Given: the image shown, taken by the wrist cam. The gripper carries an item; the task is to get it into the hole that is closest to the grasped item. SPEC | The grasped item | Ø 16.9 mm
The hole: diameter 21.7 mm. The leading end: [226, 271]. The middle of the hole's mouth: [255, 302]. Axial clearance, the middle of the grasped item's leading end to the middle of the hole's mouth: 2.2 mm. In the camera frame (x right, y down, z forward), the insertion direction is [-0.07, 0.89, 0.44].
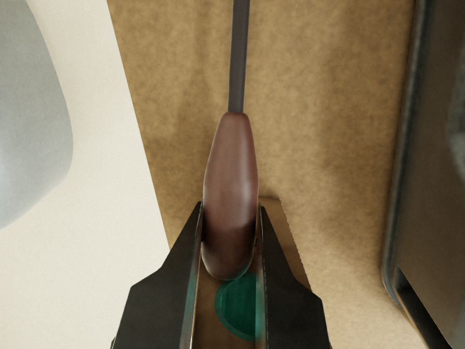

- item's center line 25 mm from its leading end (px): [230, 200]
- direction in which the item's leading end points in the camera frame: [-0.06, 0.97, 0.25]
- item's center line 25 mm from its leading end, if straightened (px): [231, 208]
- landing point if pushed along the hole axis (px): [225, 276]
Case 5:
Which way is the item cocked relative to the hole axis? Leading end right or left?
right
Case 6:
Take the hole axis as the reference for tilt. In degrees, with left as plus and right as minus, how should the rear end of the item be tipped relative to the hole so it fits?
-2°
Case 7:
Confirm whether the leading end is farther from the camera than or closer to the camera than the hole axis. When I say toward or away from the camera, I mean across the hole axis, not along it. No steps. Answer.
farther
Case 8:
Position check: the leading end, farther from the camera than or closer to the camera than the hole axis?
farther
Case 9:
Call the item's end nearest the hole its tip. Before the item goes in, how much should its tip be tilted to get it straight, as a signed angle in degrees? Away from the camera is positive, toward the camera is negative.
+12°
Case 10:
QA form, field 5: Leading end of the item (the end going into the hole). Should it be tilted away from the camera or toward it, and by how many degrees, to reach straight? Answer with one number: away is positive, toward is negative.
12°
